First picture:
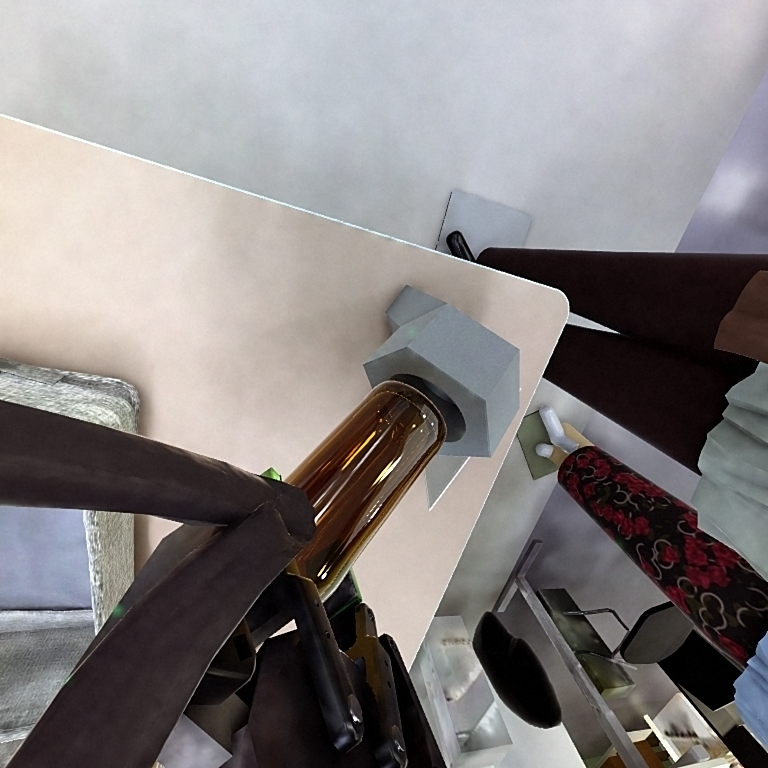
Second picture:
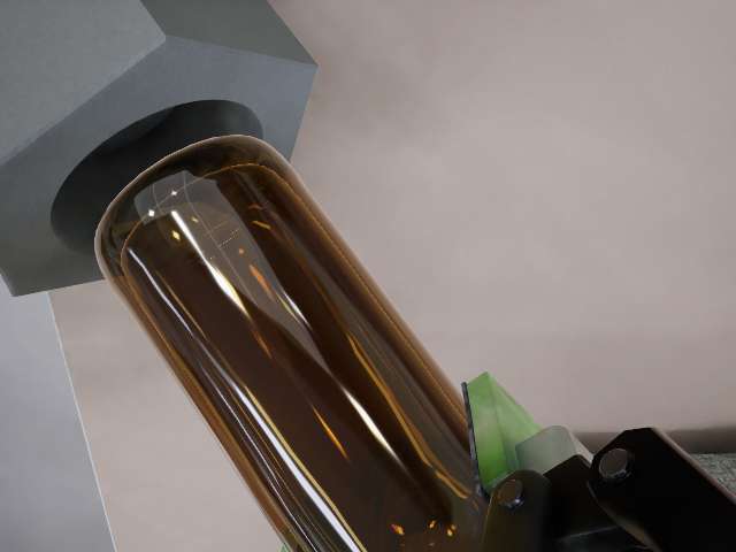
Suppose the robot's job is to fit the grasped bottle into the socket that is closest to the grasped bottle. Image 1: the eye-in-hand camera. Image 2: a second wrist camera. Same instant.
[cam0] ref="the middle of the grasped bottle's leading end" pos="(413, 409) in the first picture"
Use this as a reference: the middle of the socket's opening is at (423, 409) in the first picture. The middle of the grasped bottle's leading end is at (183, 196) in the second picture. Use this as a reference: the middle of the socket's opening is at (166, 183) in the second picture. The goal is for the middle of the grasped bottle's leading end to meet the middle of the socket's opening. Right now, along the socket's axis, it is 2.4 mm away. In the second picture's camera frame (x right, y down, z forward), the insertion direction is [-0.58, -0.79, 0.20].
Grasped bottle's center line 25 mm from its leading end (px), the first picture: (388, 438)
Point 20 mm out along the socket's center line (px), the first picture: (404, 433)
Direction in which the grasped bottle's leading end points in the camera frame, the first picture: [0.62, -0.64, 0.46]
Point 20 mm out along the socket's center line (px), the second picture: (208, 246)
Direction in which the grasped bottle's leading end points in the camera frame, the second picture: [-0.59, -0.79, 0.16]
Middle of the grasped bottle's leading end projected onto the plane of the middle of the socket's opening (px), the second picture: (179, 189)
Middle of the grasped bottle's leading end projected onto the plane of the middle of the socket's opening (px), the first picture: (415, 407)

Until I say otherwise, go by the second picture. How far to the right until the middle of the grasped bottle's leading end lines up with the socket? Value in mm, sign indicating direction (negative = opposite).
-2

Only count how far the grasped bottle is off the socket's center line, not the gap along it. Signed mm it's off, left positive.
-2 mm

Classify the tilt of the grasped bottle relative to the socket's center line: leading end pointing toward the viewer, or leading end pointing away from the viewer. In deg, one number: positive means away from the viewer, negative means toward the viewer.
-2

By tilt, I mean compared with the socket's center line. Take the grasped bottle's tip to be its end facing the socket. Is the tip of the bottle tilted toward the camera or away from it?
toward

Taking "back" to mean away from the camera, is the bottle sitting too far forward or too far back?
too far back

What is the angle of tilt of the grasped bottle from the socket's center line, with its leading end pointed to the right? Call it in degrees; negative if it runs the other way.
-1
